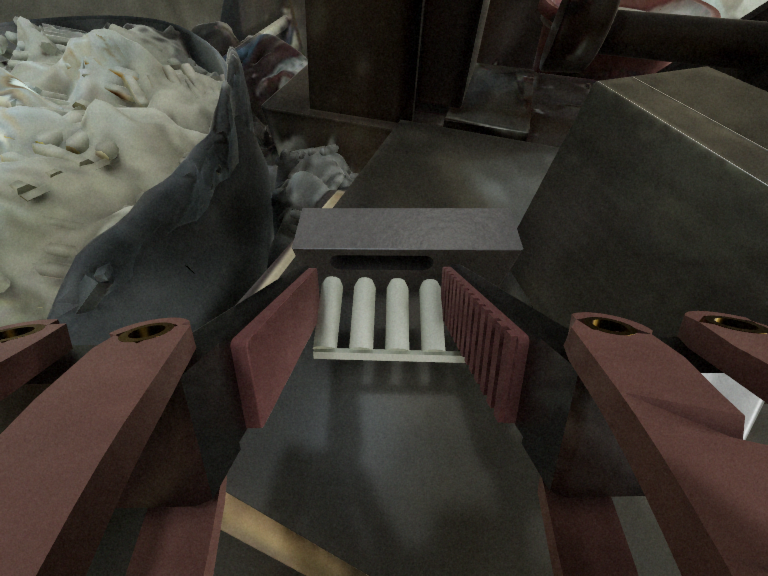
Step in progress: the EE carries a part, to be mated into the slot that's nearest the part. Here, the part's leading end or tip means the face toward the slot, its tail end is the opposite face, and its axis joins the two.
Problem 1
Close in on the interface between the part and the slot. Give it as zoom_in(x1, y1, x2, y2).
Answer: zoom_in(240, 190, 480, 430)
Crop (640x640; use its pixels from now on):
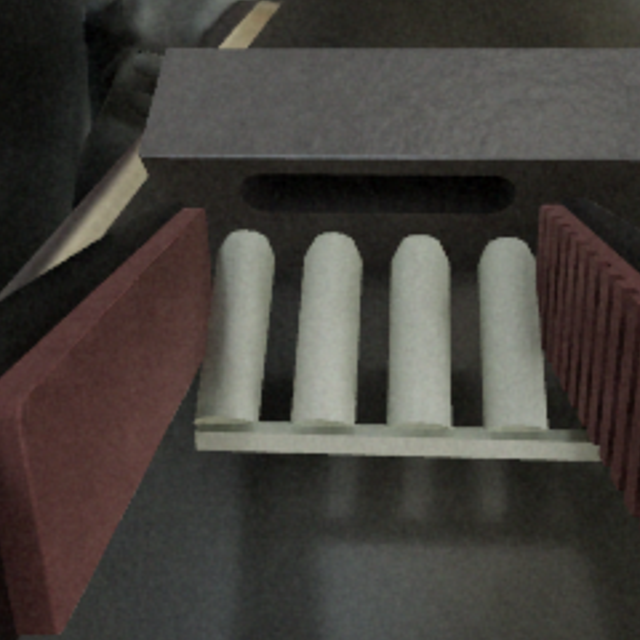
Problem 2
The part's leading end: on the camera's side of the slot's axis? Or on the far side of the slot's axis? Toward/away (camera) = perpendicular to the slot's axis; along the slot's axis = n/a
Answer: camera's side
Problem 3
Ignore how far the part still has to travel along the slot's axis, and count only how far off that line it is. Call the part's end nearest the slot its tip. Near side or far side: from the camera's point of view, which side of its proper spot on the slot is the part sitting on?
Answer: Near side
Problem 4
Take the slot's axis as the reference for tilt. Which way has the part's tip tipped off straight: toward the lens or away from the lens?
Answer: Toward the lens, by 6°.
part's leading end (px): [377, 243]
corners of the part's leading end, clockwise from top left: [219, 227], [535, 235], [525, 257], [228, 249]
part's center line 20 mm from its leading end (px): [372, 370]
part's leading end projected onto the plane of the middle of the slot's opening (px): [380, 142]
